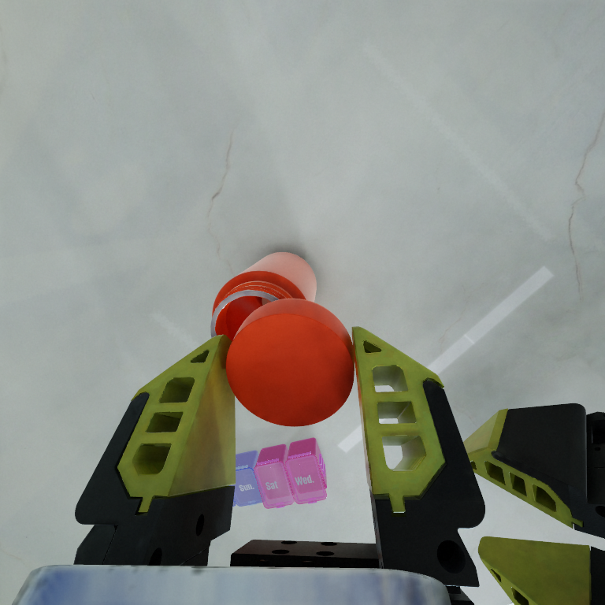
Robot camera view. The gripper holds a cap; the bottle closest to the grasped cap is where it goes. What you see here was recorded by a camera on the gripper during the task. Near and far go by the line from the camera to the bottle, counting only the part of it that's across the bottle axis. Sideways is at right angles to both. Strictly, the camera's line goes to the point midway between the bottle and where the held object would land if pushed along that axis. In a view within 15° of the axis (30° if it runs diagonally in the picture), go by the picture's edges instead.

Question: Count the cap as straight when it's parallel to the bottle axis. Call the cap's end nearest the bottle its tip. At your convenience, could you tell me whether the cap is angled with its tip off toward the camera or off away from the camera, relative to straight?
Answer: Toward

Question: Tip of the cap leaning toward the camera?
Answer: Yes
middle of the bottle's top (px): (253, 333)
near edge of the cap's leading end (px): (316, 303)
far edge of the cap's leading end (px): (274, 394)
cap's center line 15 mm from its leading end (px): (289, 369)
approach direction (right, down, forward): [0.08, -0.27, 0.96]
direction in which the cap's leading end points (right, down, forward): [0.10, -0.33, 0.94]
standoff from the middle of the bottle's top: 8.3 mm
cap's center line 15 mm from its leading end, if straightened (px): (290, 367)
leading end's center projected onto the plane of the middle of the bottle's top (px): (296, 344)
